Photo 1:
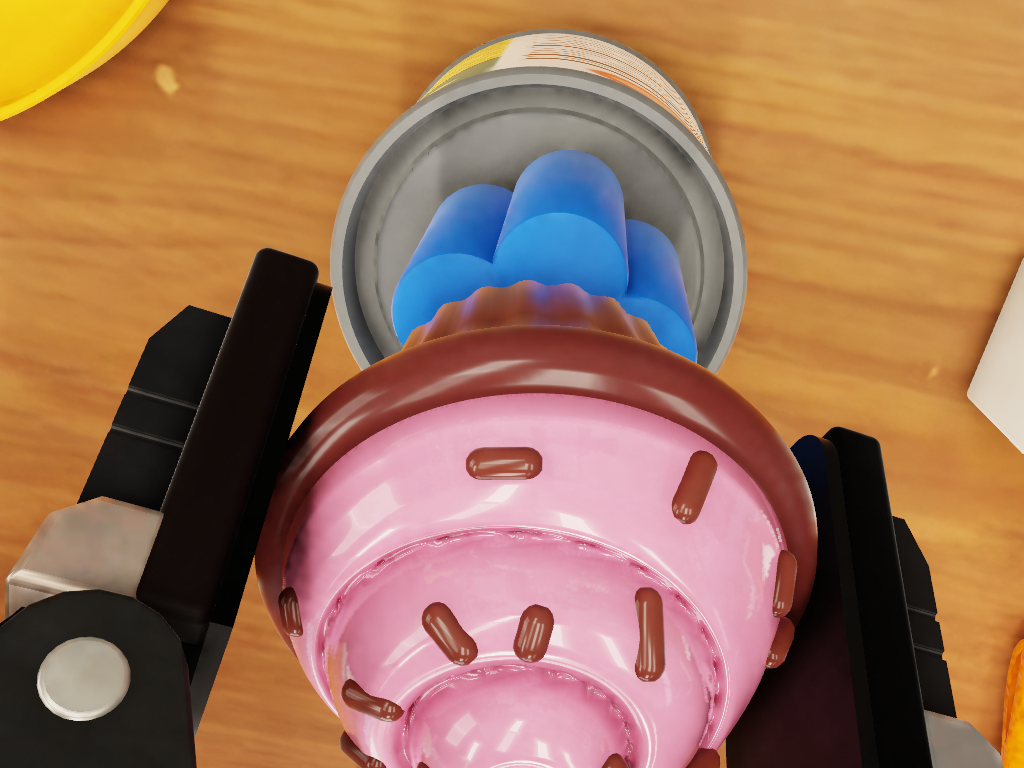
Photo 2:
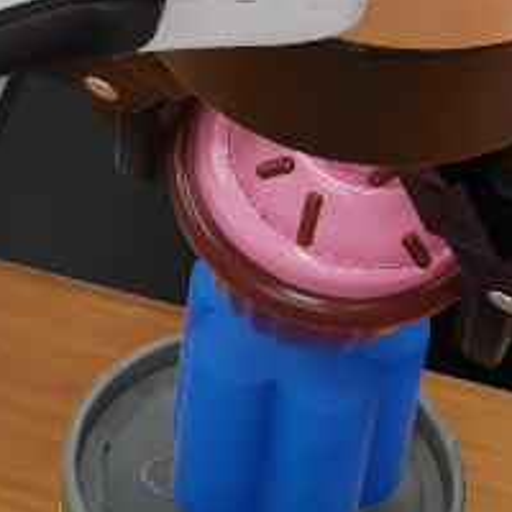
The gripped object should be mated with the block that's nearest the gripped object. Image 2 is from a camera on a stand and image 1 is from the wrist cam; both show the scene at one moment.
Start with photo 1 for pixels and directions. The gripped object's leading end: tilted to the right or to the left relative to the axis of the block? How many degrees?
5° left
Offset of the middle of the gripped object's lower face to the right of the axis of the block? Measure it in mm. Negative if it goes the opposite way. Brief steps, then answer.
Leading end at (533, 403), block at (536, 363)
Gap along the axis ≈ 11.8 mm
Pushed straight on, it lands at (539, 363)
Its miss has a component of 2.8 px to the right
Scale that way ≈ 8.15 px/mm
Offset = 2.8 / 8.15 = 0.3 mm
So: 0.3
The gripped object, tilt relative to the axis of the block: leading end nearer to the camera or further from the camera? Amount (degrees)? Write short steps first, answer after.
If it were straight, the gripped object would be seen about 25° from end-on
It's seen about 36° from end-on
Its back end leans 36 - 25 = 11° further from the camera, so its leading end points nearer to the camera
So: 11° nearer
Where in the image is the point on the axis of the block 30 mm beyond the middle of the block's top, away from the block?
(518, 481)
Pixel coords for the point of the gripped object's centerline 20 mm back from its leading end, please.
(534, 525)
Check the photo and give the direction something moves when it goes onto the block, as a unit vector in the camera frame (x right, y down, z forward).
[0.08, -0.40, 0.91]
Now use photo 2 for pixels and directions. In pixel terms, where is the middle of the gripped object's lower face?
(314, 262)
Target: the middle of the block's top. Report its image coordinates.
(304, 314)
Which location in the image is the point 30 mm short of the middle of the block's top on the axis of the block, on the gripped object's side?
(325, 180)
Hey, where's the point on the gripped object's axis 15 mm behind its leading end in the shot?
(330, 212)
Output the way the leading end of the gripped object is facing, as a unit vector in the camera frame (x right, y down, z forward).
[-0.18, 0.49, 0.85]
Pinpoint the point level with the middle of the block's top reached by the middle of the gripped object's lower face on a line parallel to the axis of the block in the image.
(306, 314)
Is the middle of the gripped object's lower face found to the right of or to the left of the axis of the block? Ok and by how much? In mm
0.3 mm right
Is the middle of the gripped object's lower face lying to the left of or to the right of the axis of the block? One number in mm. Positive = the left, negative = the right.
-0.3
